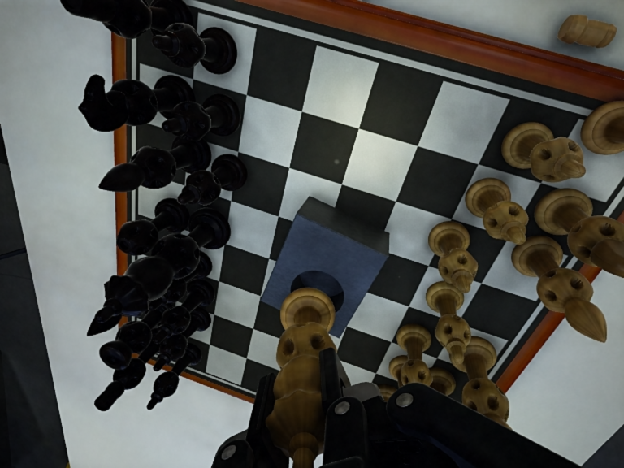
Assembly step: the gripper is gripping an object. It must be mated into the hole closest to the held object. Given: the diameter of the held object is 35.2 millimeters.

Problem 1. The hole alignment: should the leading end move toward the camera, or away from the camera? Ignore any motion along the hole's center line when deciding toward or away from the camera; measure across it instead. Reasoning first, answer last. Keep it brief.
Leading end at [307, 312], hole at [316, 294]
Gap along the axis ≈ 20.0 mm
Pushed straight in, it lands at [314, 295]
Its miss has a component of 1.6 px away from the camera
Scale that way ≈ 1.17 px/mm
Offset = 1.6 / 1.17 = 1.4 mm
=> toward
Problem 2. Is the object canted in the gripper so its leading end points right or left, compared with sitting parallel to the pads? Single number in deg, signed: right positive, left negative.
0
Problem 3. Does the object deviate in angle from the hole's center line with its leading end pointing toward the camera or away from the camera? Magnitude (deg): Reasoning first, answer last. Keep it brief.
Leading end at [307, 312]
50 mm back along its center line: [307, 353]
If it were straight, that would be at [285, 370]
The difference has a component of 20.0 px toward the camera
At about 1.43 px/mm, that's 20.0 / 1.43 = 14.0 mm
Its tail end leans asin(14.0 / 50) = 16° that way, so its leading end points away from the camera
=> away, 16°
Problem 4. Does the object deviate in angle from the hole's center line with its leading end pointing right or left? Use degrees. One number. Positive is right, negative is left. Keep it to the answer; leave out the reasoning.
-8
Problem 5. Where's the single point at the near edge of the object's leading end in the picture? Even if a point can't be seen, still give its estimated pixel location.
[315, 287]
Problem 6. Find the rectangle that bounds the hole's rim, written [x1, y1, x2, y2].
[290, 270, 344, 317]
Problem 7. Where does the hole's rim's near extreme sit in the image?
[325, 272]
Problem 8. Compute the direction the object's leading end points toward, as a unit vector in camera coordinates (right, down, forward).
[0.00, -0.19, 0.98]
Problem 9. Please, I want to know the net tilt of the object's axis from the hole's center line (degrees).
18°
